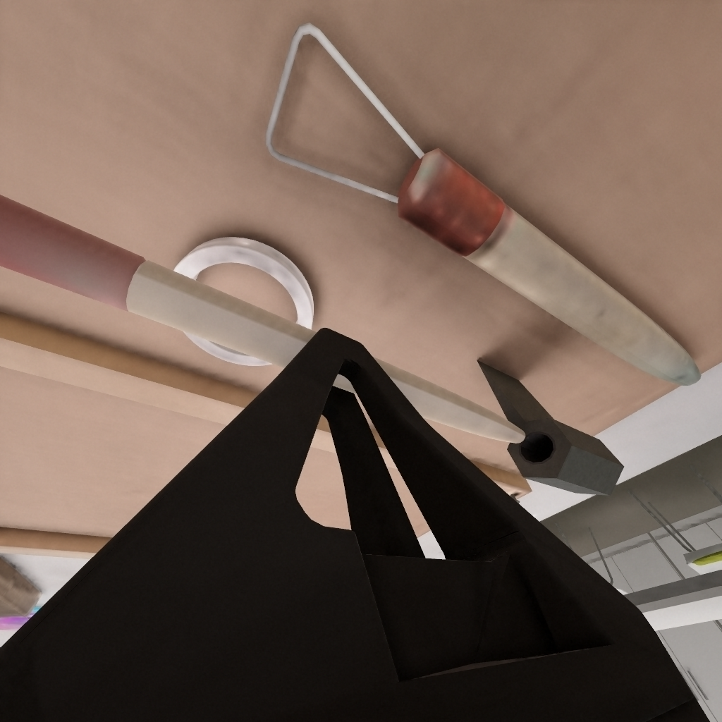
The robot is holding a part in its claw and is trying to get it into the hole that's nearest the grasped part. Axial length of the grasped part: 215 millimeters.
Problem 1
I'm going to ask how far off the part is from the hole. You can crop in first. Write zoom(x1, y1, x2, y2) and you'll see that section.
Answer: zoom(430, 350, 600, 520)
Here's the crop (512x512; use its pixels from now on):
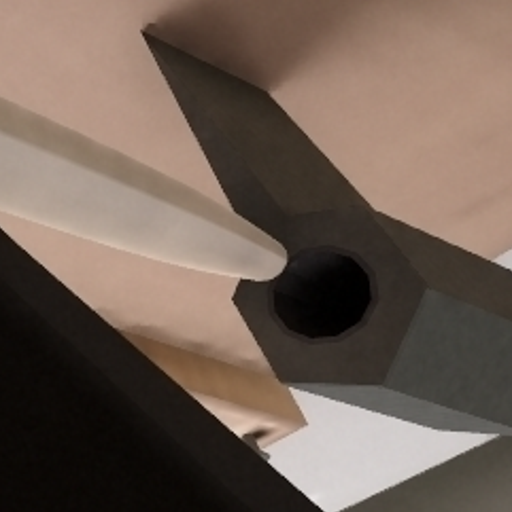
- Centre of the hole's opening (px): [319, 294]
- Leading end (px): [268, 262]
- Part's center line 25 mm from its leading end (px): [163, 220]
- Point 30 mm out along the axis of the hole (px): [179, 242]
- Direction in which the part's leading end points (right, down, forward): [0.83, 0.35, 0.43]
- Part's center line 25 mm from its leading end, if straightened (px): [154, 219]
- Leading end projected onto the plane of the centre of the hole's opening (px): [280, 266]
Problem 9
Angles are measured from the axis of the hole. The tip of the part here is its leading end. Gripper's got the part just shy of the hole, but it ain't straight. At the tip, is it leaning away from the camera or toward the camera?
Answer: Away
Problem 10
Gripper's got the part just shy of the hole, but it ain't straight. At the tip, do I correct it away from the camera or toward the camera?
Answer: Toward
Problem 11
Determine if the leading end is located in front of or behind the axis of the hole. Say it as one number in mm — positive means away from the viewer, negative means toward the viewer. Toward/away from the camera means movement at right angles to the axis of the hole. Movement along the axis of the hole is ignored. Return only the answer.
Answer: 7.0
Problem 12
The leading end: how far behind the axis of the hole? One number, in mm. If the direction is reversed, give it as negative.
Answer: 7.0
